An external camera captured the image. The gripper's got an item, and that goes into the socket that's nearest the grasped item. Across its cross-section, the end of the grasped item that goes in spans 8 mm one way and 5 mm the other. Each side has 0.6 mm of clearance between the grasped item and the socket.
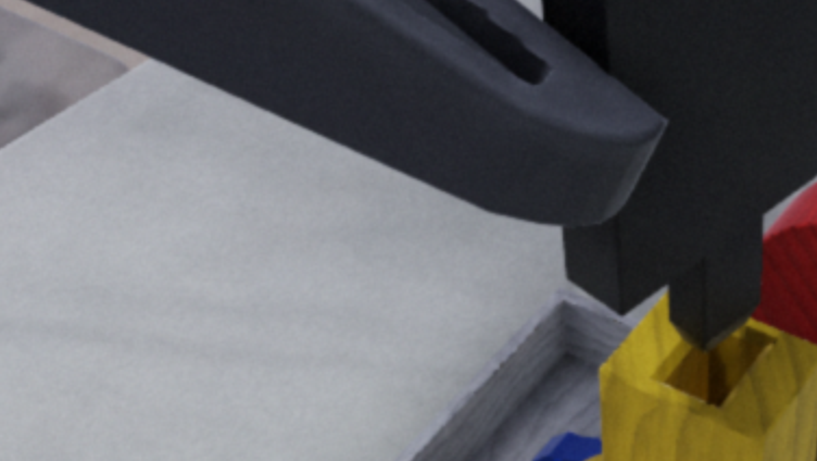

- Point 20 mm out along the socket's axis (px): (720, 198)

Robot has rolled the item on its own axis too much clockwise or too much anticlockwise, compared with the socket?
clockwise
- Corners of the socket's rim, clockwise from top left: (708, 314), (770, 340), (721, 405), (656, 377)

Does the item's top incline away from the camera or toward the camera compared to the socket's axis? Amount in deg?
Toward, 1°
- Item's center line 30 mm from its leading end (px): (716, 75)

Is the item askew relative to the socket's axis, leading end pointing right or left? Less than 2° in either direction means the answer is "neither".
neither
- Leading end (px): (714, 331)
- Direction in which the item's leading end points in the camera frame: [-0.01, 0.74, 0.67]
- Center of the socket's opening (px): (714, 358)
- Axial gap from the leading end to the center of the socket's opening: 3.2 mm

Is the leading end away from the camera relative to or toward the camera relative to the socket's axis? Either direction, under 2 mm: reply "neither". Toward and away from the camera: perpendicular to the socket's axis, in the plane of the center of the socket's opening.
neither
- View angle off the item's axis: 44°
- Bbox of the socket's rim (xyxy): [656, 314, 770, 405]
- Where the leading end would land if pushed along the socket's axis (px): (713, 354)
